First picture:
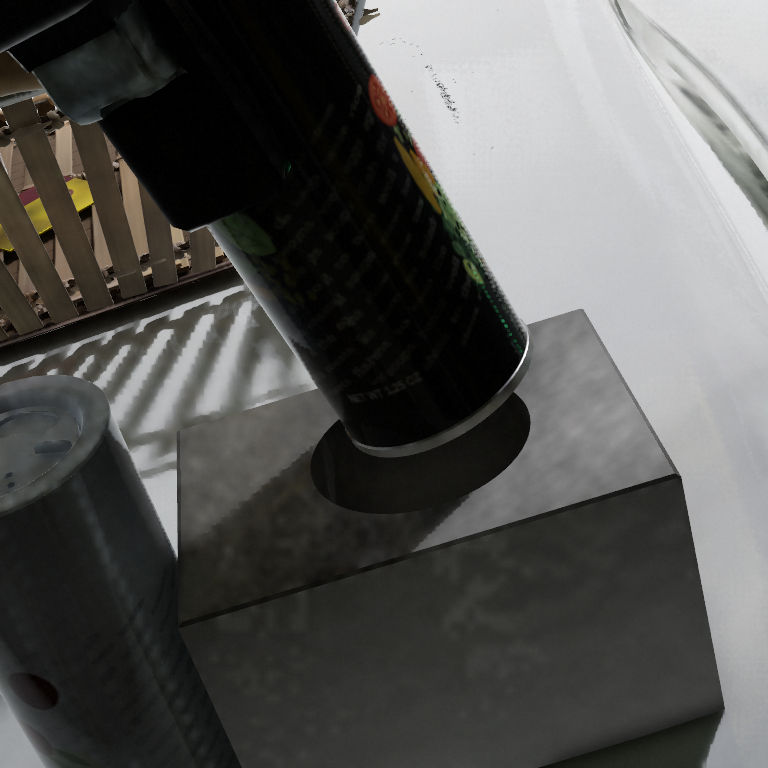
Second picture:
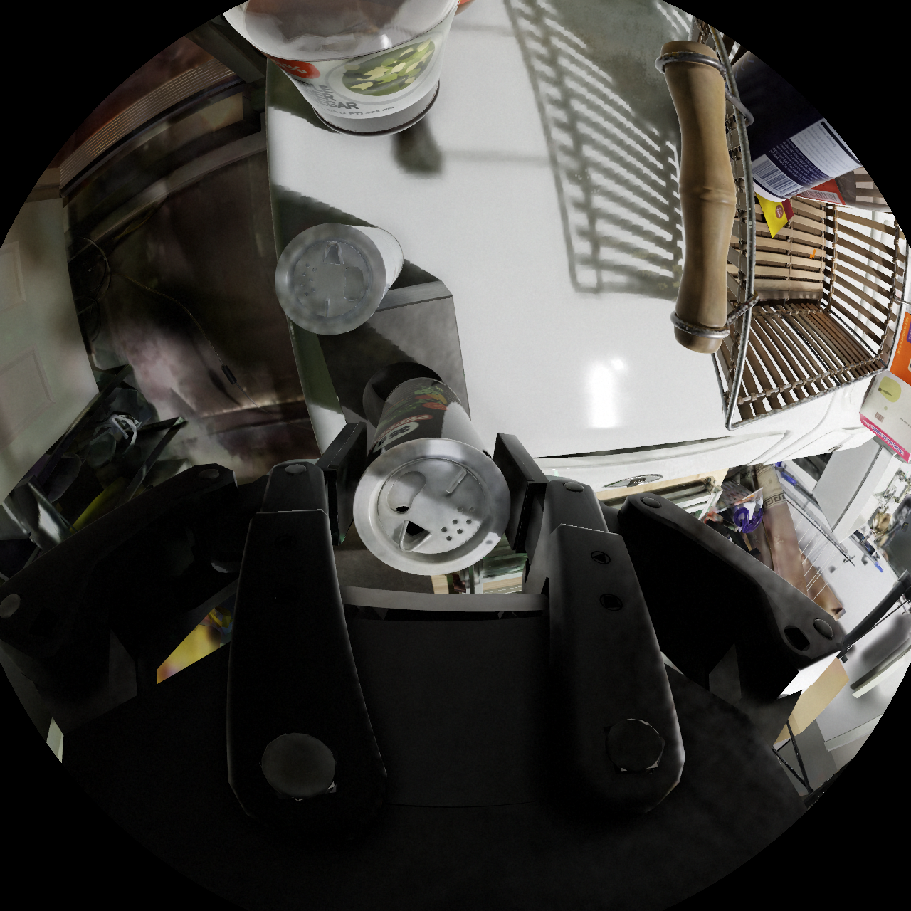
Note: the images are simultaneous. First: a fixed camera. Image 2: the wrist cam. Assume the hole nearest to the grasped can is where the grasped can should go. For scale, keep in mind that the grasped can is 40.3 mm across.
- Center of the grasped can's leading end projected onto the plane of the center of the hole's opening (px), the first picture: [447, 411]
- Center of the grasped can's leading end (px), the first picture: [440, 386]
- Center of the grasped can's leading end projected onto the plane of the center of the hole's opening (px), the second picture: [422, 411]
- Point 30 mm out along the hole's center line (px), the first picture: [378, 308]
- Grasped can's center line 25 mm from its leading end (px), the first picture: [377, 286]
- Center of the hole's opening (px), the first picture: [419, 441]
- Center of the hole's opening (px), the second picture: [405, 402]
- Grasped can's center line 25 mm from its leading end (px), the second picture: [424, 432]
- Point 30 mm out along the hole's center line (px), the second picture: [405, 434]
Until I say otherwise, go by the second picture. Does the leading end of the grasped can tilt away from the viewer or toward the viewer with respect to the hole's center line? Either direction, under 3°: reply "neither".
Away
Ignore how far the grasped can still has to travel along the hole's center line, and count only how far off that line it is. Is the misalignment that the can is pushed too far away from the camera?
Yes
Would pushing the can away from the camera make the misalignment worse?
Yes
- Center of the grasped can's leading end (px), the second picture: [422, 417]
